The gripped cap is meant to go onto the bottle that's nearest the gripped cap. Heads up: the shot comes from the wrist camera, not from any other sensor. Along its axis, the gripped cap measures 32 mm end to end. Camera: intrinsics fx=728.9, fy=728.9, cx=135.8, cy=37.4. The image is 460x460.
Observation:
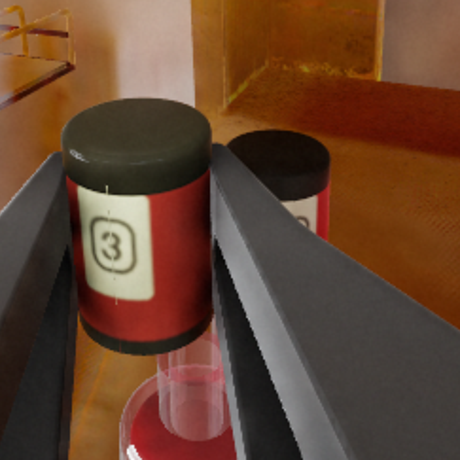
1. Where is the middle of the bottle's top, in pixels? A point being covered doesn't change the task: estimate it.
(194, 356)

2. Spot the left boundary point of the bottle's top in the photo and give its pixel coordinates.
(156, 358)

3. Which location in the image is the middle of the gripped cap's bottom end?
(146, 306)

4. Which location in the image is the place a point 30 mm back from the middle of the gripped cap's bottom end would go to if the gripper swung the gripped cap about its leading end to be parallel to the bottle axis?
(136, 135)

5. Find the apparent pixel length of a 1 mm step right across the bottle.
5.9

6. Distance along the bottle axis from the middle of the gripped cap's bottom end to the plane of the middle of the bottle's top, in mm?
13.8 mm

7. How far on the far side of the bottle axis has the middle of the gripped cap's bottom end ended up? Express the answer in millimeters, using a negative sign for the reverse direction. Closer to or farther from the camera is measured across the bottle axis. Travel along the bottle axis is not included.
-4.1

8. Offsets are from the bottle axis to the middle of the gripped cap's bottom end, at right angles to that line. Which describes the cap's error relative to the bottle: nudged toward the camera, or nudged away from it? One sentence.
It's nudged toward the camera.

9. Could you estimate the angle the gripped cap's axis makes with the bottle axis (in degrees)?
0 deg
